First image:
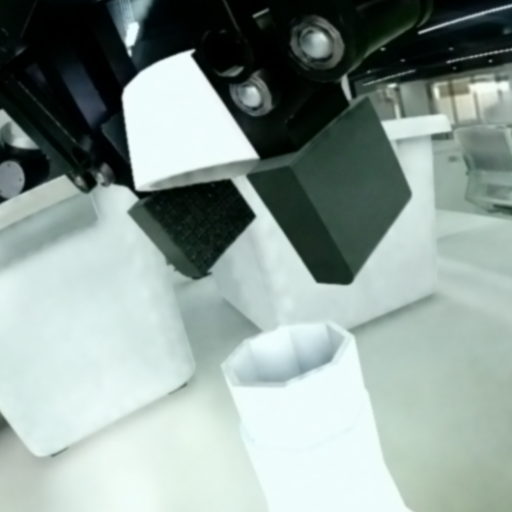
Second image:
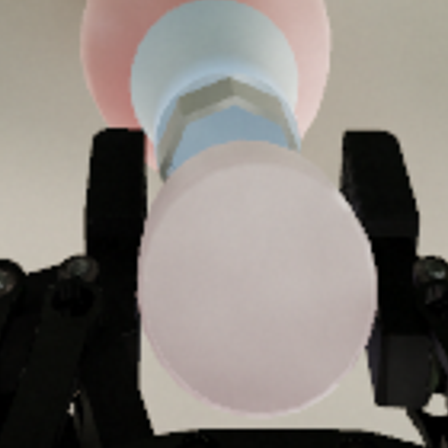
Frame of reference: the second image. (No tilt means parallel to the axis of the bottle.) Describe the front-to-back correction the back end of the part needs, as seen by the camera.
Leaning away from the camera
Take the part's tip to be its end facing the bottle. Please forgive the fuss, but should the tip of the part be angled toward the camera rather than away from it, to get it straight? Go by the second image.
Yes
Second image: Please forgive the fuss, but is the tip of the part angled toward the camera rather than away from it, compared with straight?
No
